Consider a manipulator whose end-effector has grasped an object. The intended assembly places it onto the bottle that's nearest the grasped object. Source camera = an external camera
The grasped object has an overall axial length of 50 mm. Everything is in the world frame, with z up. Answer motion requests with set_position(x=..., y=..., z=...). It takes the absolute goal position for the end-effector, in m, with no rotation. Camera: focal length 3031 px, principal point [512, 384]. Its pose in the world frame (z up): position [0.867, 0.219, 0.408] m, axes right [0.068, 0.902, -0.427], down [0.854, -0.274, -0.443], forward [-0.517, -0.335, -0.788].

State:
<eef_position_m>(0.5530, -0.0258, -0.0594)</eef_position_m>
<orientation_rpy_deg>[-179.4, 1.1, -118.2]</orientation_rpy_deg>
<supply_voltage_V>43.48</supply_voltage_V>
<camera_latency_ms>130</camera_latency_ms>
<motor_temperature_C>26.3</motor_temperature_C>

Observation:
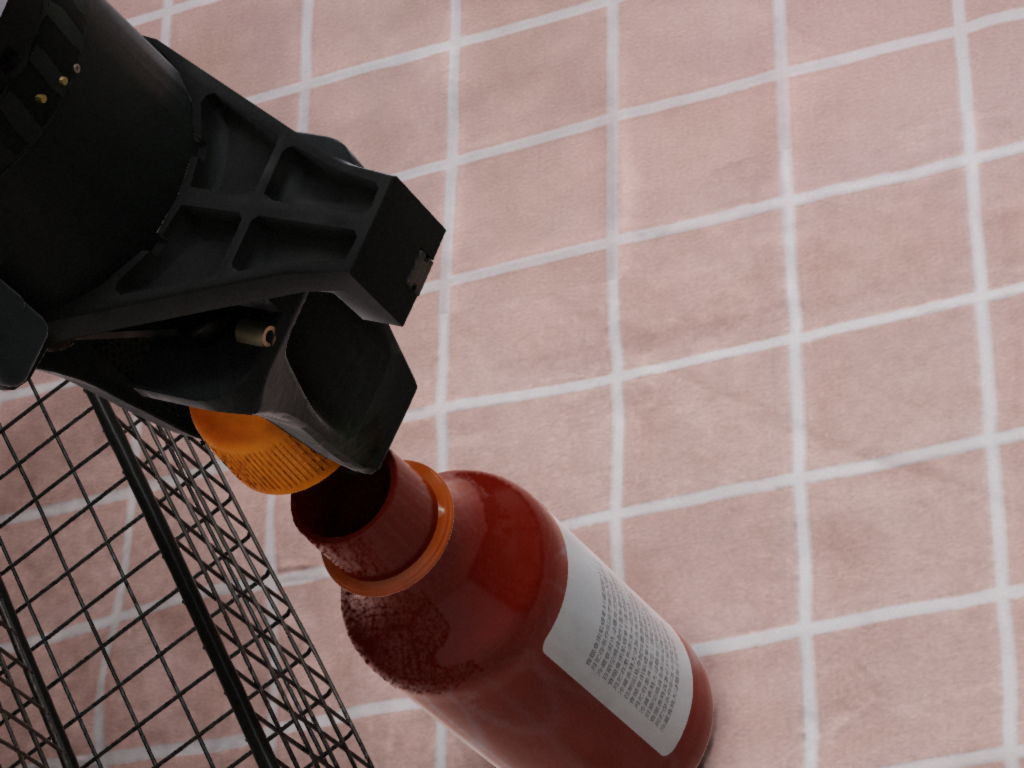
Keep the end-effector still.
set_position(x=0.5530, y=-0.0258, z=-0.0594)
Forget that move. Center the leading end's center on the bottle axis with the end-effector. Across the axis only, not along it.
set_position(x=0.5684, y=-0.0182, z=-0.0594)
